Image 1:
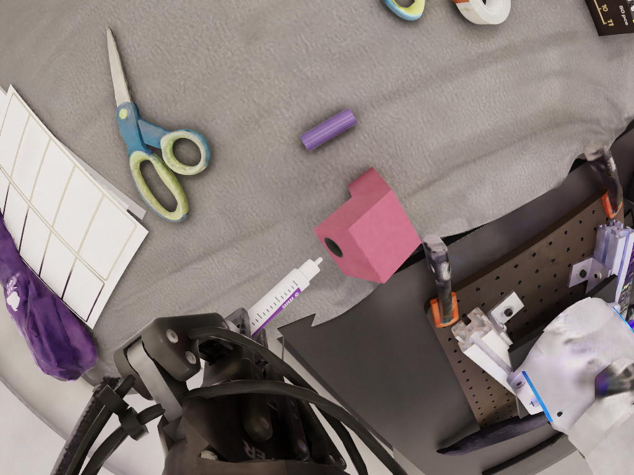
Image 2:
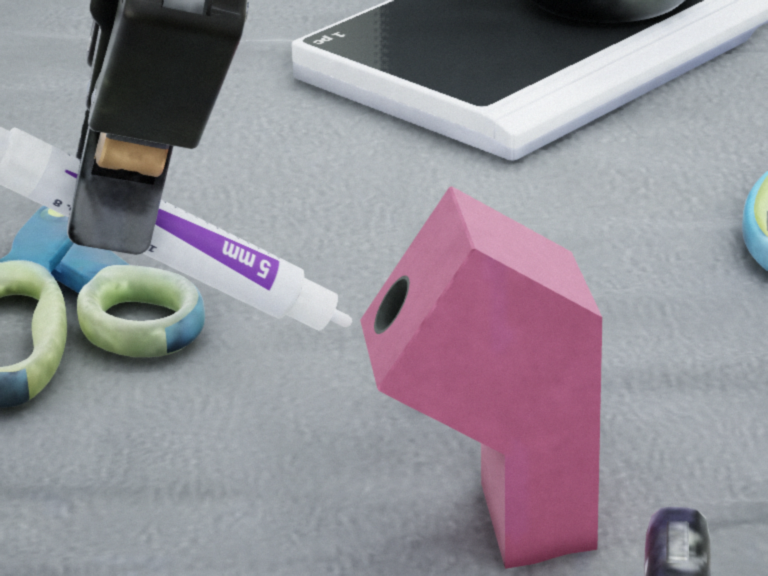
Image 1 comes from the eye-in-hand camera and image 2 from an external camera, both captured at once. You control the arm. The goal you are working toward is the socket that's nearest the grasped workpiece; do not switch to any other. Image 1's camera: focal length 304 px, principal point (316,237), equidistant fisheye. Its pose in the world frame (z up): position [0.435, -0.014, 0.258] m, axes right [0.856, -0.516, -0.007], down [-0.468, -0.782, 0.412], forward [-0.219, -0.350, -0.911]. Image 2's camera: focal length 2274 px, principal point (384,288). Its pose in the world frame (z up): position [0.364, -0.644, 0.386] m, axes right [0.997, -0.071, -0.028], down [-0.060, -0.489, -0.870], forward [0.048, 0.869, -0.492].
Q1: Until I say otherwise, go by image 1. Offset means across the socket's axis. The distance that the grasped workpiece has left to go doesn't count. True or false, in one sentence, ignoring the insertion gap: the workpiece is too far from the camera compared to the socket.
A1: True, it is too far from the camera.
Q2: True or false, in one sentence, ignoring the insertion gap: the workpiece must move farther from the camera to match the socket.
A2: False, it must not move farther from the camera.
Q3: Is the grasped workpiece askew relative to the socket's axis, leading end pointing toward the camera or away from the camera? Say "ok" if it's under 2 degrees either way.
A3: ok
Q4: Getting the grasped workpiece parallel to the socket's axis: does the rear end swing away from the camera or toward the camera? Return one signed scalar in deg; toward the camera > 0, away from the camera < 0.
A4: 1
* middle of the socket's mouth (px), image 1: (333,247)
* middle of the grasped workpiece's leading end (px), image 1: (322,257)
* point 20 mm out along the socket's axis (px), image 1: (312,266)
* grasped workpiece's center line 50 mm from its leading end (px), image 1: (269,306)
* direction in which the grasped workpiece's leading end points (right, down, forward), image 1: [0.70, -0.64, 0.31]
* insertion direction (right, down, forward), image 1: [0.71, -0.62, 0.33]
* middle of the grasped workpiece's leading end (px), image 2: (351,323)
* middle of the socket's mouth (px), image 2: (391,304)
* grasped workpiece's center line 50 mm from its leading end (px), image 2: (193,246)
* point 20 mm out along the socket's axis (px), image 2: (330,272)
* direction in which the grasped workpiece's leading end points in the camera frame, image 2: [0.84, 0.42, 0.33]
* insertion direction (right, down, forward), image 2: [0.84, 0.44, 0.32]
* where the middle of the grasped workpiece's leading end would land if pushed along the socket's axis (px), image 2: (375,336)
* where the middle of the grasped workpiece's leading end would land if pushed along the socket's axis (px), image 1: (329,250)
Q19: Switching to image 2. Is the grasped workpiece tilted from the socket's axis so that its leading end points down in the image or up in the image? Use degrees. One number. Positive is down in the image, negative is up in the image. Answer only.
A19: -1
